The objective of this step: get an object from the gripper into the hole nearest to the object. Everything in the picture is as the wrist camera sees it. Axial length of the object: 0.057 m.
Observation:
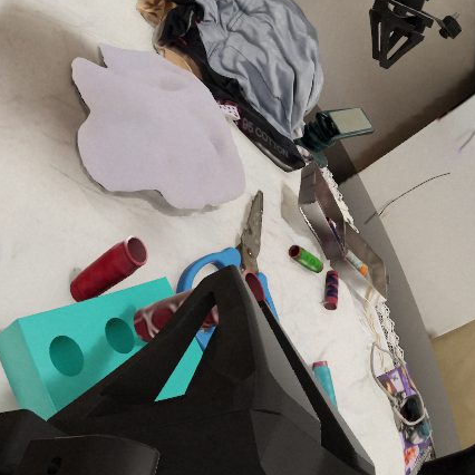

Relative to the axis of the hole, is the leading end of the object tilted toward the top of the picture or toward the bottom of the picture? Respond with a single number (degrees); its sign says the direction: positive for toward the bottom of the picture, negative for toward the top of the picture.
-6
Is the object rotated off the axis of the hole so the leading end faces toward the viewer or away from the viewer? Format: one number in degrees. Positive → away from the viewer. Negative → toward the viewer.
-3
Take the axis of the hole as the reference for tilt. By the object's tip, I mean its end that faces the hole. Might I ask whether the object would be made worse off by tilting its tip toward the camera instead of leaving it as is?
Yes
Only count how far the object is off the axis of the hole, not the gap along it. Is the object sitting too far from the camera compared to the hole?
Yes
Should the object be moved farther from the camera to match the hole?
No
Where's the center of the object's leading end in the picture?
(144, 325)
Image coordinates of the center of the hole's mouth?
(120, 335)
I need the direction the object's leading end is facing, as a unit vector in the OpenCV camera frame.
[-0.74, 0.43, 0.52]
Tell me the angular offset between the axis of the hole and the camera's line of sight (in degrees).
36
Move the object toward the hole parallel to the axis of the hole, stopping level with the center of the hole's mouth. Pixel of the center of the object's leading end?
(131, 331)
